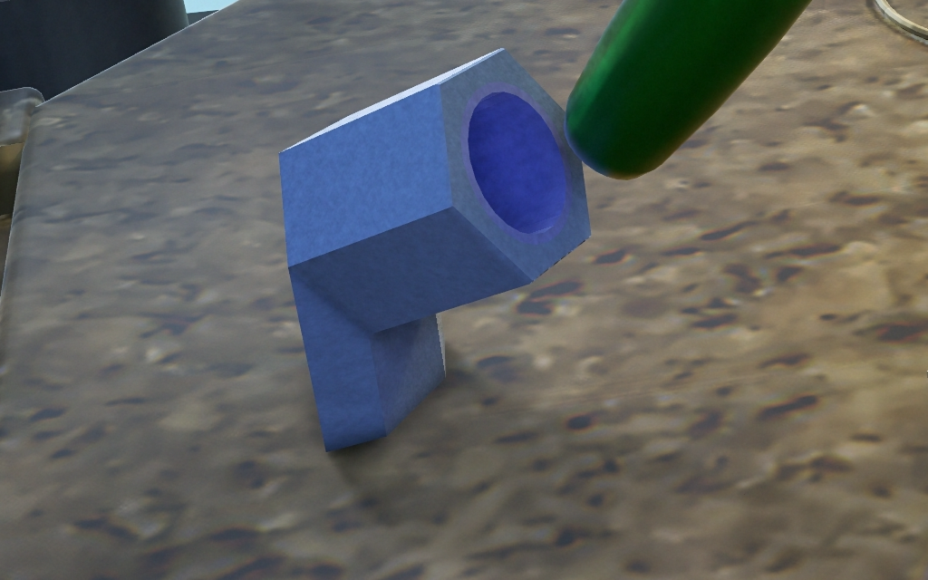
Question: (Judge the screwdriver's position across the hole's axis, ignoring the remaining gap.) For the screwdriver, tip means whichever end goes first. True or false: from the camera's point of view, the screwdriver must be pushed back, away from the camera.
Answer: False
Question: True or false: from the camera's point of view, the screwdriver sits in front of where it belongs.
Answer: False
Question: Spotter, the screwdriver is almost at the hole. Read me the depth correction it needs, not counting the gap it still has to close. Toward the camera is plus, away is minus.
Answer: +13 mm
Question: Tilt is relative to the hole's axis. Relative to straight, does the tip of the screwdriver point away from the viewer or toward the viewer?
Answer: away
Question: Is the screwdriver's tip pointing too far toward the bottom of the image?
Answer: Yes
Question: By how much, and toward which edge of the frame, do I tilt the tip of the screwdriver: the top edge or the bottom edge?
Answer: 26° toward the top edge
